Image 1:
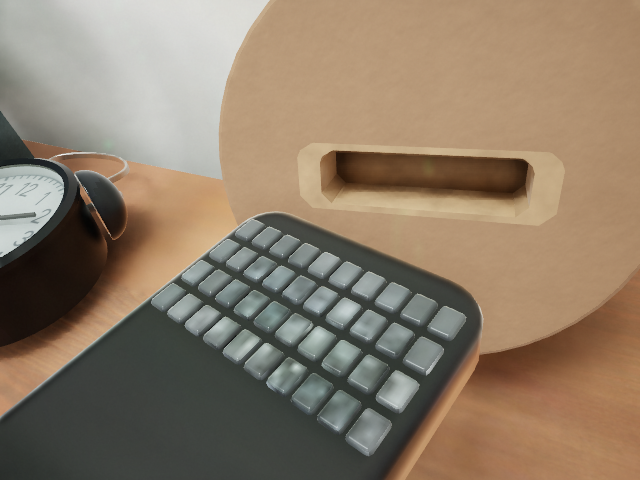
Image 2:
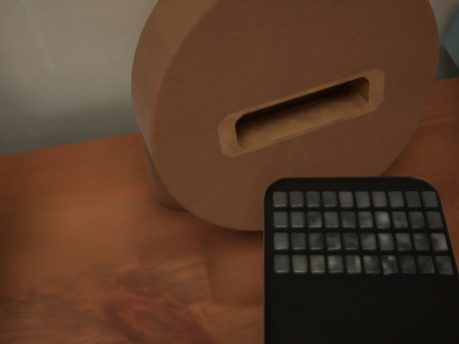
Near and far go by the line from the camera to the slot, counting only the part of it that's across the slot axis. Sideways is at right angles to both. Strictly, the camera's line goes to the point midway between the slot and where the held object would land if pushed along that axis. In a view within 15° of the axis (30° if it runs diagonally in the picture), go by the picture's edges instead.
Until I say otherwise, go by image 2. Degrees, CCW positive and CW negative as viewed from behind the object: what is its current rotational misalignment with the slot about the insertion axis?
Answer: -2°

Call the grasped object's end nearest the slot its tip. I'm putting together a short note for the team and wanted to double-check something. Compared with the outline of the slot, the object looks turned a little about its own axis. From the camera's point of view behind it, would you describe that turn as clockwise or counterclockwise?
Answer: Clockwise

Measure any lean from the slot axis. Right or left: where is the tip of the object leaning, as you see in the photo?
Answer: right

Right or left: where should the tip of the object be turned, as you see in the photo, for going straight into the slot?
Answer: left

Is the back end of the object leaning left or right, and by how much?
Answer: Left, 27°

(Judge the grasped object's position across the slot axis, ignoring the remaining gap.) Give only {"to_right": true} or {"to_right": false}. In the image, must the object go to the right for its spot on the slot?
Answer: {"to_right": true}
